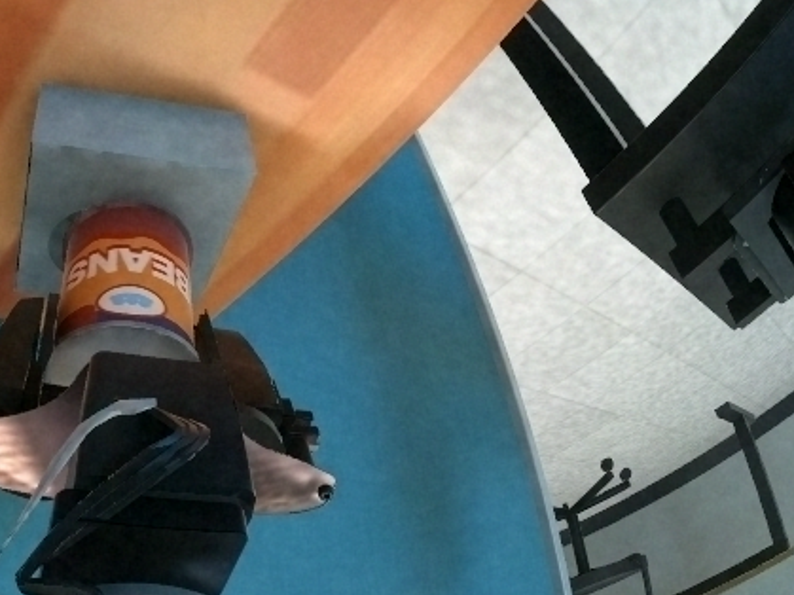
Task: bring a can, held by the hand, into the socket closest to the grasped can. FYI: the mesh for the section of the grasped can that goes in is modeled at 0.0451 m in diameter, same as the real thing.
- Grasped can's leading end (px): (127, 251)
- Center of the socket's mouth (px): (111, 249)
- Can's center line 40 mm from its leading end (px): (124, 335)
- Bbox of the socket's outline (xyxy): [48, 205, 176, 288]
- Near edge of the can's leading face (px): (129, 198)
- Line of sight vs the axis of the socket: 50°
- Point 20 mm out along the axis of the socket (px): (110, 295)
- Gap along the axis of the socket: 4.9 mm
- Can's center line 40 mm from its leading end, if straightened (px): (125, 350)
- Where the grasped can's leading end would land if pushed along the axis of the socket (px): (127, 240)
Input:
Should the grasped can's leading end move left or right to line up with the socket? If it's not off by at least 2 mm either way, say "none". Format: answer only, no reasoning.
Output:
Left
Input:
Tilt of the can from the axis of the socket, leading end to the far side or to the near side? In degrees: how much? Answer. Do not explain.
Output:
Far side, 11°
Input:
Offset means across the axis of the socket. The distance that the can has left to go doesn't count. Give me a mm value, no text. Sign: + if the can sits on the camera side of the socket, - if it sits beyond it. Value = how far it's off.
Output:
5.1
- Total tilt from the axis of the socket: 11°
